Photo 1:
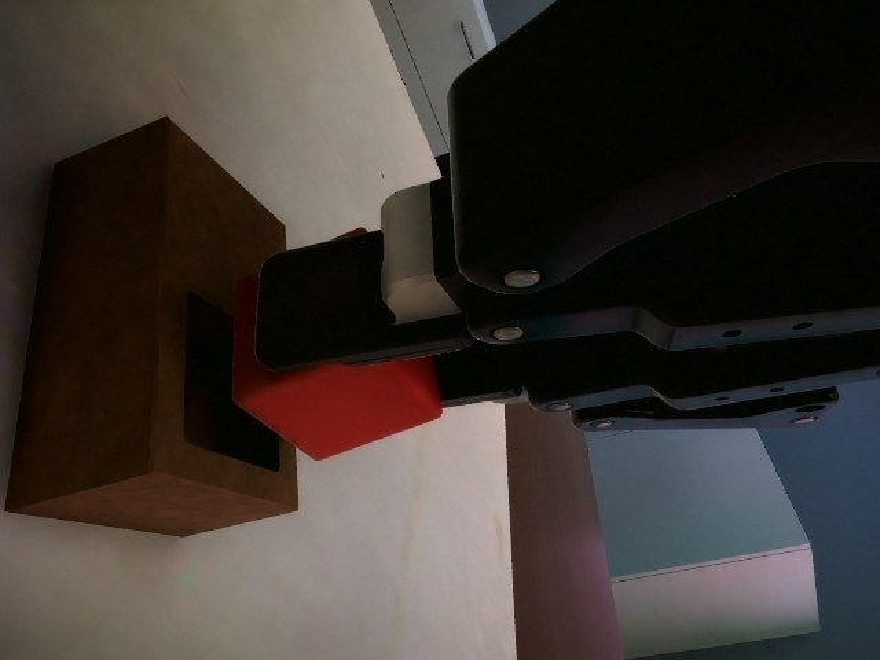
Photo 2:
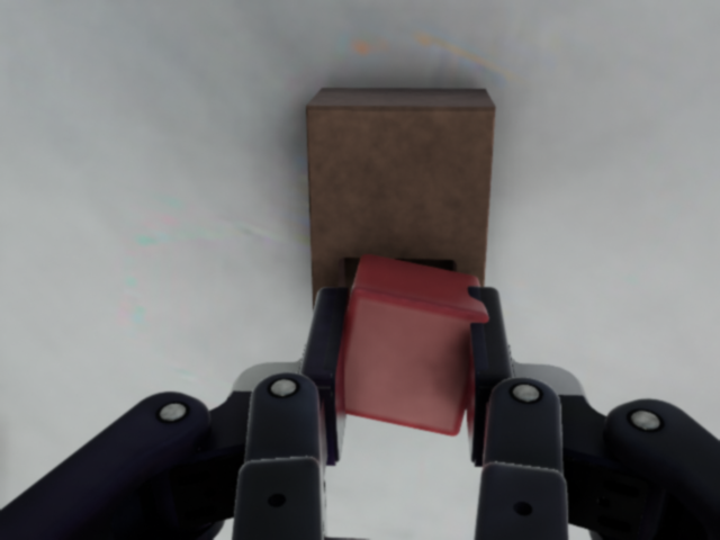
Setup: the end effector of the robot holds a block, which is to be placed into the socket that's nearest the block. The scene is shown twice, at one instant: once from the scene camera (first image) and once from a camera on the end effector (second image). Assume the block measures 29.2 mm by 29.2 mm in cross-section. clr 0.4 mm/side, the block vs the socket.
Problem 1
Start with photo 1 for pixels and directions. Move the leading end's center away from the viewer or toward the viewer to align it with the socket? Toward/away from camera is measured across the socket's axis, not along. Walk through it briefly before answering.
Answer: Photo 1: leading end at (274, 373), socket at (236, 385)
Photo 2: leading end at (408, 318), socket at (396, 312)
Let g be the gap along the axis, d the offset away from photo 1's camera, and s the offset downward in photo 1
s ≈ -0.2 mm
In photo 1 it looks 7.8 mm out along the axis: 0.85 g + 0.53 d = 7.8
In photo 2 it looks 3.0 mm across the axis (right is positive): 0.86 d + 0.5 s = 3.0
Solving: g = 6.9 mm, d = 3.6 mm
Answer: toward
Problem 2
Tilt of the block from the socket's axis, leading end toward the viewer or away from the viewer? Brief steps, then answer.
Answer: If it were straight, the block would be seen about 61° from end-on
It's seen about 64° from end-on
Its tail end leans 64 - 61 = 3° away from the viewer, so its leading end points toward the viewer
Answer: toward
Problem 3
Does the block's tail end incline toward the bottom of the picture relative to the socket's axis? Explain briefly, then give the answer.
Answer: Leading end at (274, 373)
10 mm back along its center line: (318, 356)
If it were straight, that would be at (318, 360)
The difference has a component of 4.3 px toward the top of the picture
At about 5.05 px/mm, that's 4.3 / 5.05 = 0.9 mm
Its tail end leans asin(0.9 / 10) = 5° that way, so its leading end points toward the bottom of the picture
Answer: no
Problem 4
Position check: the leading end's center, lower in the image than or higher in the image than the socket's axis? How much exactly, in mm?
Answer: 0.2 mm higher
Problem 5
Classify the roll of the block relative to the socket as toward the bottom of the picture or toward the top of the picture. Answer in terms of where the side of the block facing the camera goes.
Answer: up
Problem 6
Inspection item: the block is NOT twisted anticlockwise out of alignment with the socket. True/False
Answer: True
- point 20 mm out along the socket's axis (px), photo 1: (325, 359)
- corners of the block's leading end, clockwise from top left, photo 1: (232, 278), (309, 352), (315, 465), (227, 402)
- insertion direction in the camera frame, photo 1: [-0.93, 0.27, 0.25]
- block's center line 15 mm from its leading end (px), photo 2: (407, 340)
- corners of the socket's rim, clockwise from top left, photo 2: (337, 257), (456, 259), (451, 364), (339, 360)
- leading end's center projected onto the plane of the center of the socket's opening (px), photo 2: (408, 306)
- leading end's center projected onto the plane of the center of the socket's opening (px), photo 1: (245, 382)
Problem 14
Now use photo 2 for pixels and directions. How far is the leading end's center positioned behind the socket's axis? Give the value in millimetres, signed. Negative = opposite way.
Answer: -1.9
